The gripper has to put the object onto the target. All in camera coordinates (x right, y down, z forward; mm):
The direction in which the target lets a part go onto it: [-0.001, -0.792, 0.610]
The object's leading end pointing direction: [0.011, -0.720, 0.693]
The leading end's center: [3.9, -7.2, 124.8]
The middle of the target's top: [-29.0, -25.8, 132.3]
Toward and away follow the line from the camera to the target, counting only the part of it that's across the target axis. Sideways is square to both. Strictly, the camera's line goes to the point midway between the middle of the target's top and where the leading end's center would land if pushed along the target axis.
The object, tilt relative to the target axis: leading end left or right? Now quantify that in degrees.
2° right

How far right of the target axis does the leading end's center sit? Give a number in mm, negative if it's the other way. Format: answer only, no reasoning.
33.3

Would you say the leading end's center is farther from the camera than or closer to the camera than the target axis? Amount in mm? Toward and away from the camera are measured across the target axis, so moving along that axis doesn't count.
0.9 mm farther

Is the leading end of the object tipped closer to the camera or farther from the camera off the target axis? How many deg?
6° farther
